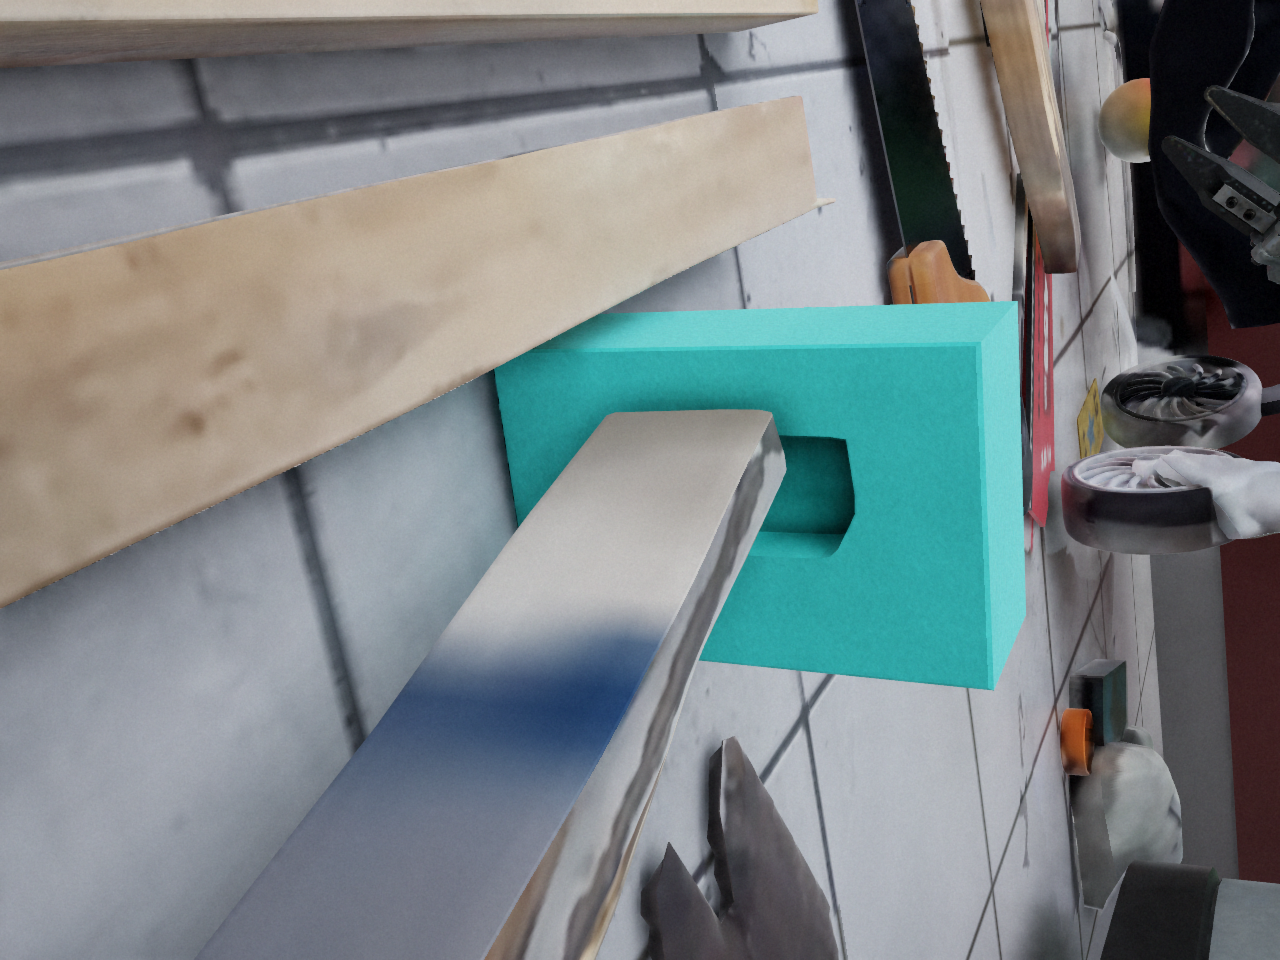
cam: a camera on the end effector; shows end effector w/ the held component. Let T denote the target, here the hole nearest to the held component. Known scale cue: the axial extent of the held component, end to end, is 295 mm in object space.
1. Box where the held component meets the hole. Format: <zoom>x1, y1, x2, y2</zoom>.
<zoom>260, 170, 1050, 960</zoom>
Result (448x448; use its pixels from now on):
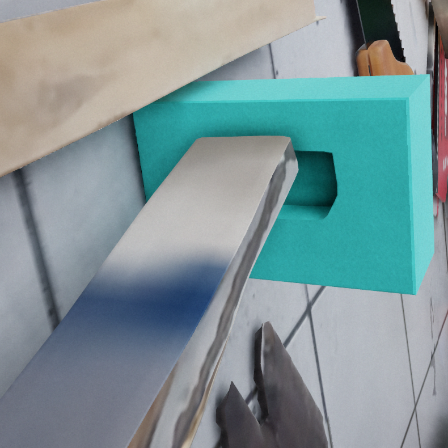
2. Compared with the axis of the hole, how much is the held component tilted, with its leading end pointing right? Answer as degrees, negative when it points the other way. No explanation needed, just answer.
-5
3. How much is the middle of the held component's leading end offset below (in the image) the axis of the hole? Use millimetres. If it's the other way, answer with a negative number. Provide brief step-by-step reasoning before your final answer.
Leading end at (248, 162), hole at (282, 184)
Gap along the axis ≈ 6.8 mm
Pushed straight in, it lands at (256, 156)
Its miss has a component of 23.8 px up in the image
Scale that way ≈ 2.87 px/mm
Offset = 23.8 / 2.87 = 8.3 mm
Final answer: -8.3
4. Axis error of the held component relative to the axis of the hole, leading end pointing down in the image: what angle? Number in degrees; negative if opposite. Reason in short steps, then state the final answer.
Leading end at (248, 162)
50 mm back along its center line: (192, 264)
If it were straight, that would be at (173, 221)
The difference has a component of 42.9 px down in the image
At about 3.41 px/mm, that's 42.9 / 3.41 = 12.6 mm
Its tail end leans asin(12.6 / 50) = 15° that way, so its leading end points up in the image
Final answer: -15
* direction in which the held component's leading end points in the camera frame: [0.33, -0.56, 0.76]
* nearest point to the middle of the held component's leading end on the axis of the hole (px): (275, 191)
